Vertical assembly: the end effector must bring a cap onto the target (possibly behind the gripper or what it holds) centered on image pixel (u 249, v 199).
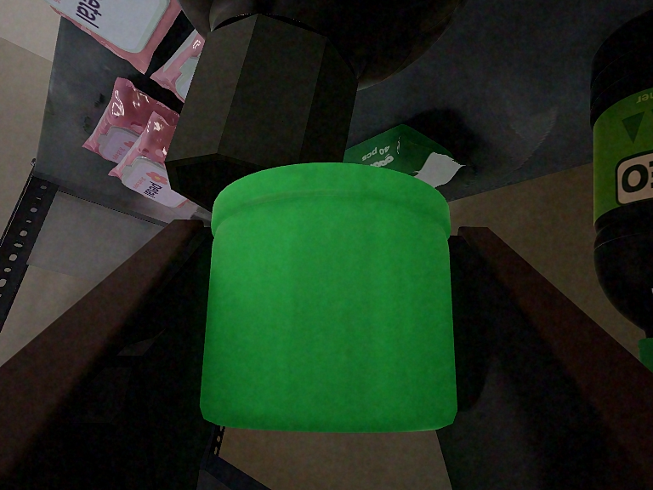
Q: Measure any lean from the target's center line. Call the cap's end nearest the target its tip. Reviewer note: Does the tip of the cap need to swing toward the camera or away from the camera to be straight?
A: The tip needs to swing 3° toward the camera.
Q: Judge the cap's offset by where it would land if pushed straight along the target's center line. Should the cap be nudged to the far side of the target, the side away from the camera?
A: Yes
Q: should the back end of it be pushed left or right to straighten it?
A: left
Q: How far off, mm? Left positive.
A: -11.5 mm
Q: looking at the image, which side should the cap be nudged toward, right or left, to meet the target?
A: left
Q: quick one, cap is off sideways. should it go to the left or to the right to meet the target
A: to the left
